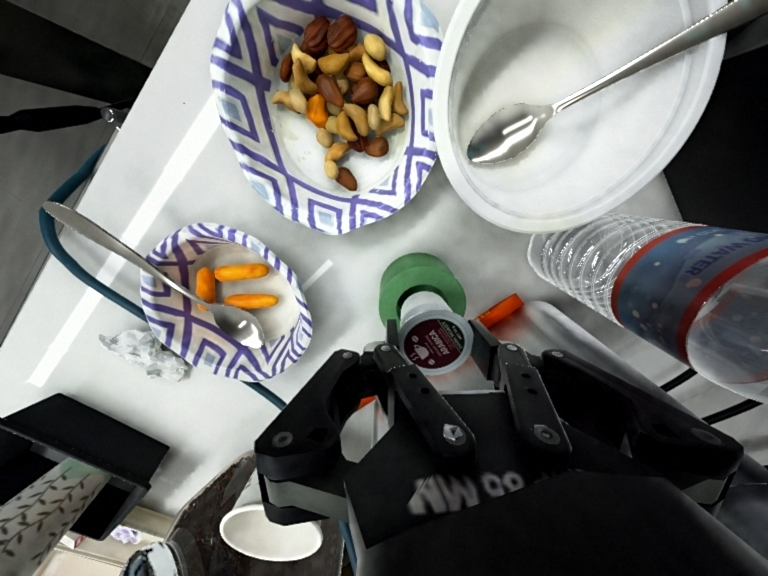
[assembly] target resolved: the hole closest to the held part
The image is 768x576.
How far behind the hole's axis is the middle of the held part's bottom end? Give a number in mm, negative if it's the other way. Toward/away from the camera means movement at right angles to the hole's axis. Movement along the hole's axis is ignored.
-2.2

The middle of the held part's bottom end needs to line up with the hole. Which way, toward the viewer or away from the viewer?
Away

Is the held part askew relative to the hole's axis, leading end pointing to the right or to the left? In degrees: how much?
0.7° left

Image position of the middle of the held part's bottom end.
x=423, y=311

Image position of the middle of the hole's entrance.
x=422, y=308

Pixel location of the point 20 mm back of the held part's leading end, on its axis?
x=427, y=324

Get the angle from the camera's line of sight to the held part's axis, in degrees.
29.8

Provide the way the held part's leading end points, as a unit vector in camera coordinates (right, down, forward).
[0.00, -0.39, 0.92]

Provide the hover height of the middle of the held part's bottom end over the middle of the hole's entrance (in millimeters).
9.1

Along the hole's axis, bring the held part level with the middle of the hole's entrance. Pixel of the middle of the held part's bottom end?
x=422, y=306

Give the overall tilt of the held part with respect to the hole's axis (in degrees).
0.7
